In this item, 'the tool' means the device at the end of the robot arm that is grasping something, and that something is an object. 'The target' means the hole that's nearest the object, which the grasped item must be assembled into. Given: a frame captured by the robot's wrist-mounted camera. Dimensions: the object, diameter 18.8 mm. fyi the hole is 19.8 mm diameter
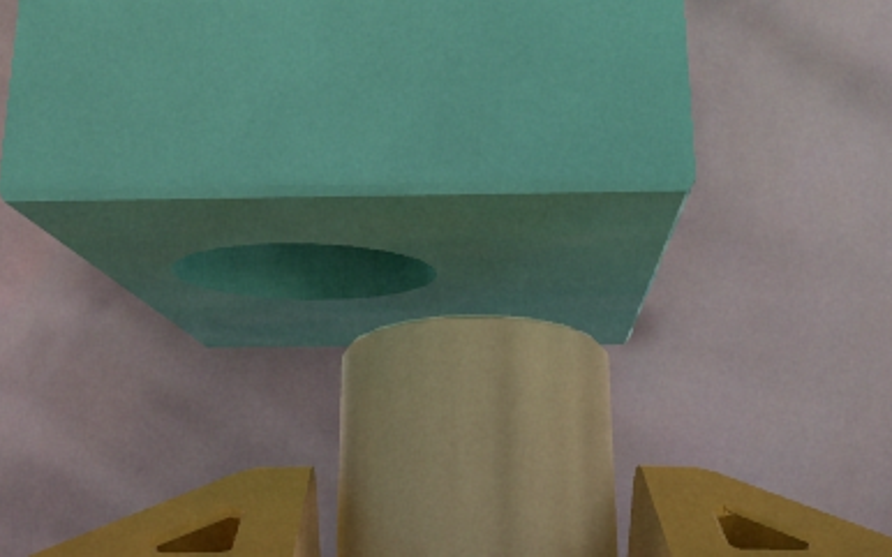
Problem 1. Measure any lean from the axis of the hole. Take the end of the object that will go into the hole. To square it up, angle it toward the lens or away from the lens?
Toward the lens
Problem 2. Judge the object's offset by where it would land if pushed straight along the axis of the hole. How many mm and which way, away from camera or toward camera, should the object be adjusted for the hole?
3.4 mm away from the camera.
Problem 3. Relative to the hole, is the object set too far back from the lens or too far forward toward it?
Too far forward toward the lens, 3.4 mm.
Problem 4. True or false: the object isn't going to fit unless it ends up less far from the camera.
False
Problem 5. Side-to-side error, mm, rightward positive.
12.5 mm
